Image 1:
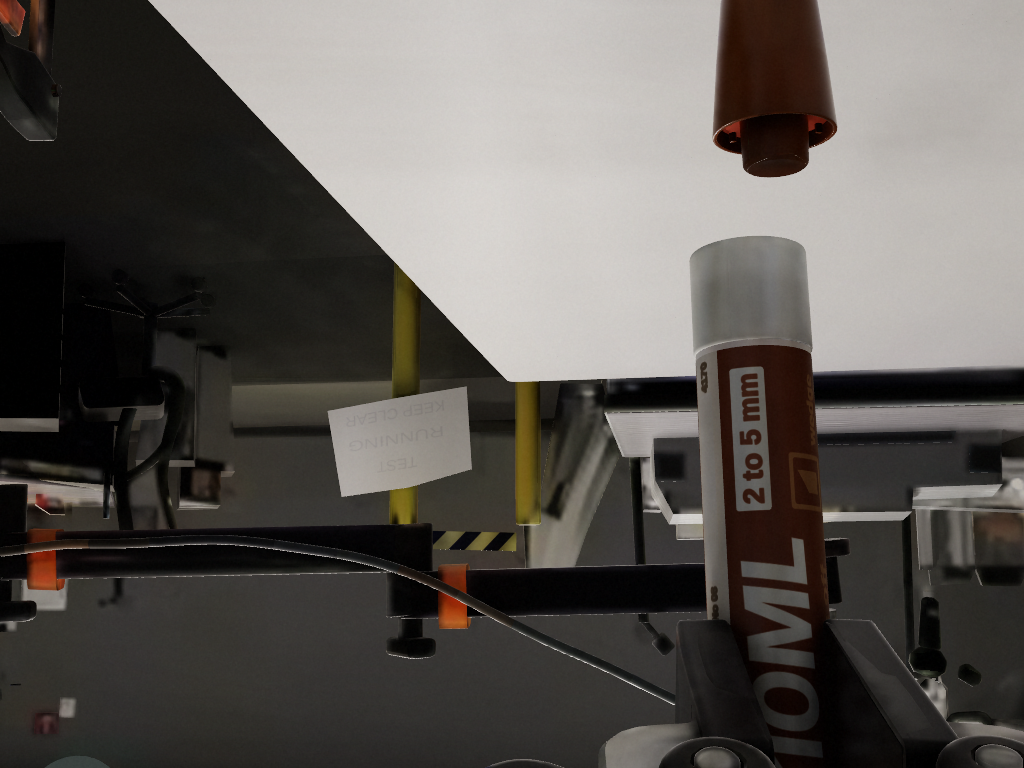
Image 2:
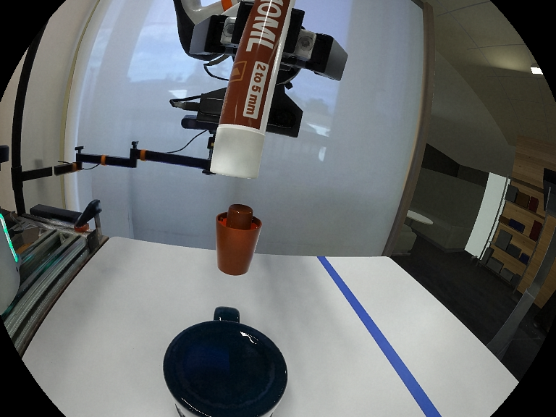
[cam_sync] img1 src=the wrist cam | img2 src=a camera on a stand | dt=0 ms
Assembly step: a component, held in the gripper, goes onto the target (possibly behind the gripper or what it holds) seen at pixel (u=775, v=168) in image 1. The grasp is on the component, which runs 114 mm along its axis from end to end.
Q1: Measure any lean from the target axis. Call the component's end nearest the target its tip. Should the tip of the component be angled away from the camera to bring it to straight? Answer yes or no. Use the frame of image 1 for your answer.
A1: no

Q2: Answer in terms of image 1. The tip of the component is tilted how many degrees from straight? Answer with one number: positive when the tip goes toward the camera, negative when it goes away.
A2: -5.2°

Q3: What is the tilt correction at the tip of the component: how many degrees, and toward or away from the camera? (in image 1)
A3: 5.2° toward the camera

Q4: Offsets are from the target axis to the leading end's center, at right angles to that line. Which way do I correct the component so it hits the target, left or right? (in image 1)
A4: right

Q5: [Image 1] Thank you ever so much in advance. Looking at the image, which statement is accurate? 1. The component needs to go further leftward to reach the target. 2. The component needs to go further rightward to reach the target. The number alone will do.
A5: 2

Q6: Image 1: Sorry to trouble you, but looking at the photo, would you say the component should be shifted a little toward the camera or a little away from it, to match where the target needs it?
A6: toward

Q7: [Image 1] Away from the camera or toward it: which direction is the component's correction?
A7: Toward the camera.

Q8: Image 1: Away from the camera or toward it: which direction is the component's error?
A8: Away from the camera.
